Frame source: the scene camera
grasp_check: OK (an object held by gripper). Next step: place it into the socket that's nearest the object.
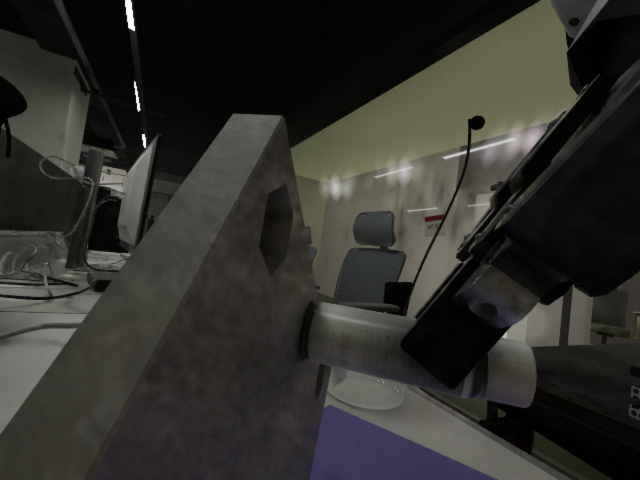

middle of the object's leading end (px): [311, 329]
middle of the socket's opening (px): [307, 330]
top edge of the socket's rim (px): [312, 300]
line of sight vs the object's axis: 73 deg
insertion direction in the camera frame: [-0.97, -0.12, 0.21]
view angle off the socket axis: 78 deg
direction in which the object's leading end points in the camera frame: [-0.94, -0.11, 0.32]
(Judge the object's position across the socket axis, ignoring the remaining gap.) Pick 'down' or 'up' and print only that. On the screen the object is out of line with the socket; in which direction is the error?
up
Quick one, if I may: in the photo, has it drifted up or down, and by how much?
Up, 0.6 mm
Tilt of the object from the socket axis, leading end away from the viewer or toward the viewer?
away
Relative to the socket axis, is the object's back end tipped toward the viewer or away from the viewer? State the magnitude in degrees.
toward, 6 deg
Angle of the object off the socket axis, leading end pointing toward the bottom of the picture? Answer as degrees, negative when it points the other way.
-1
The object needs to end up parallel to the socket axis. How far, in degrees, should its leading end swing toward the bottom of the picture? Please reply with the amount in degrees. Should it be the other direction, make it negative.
+1
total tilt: 6 deg
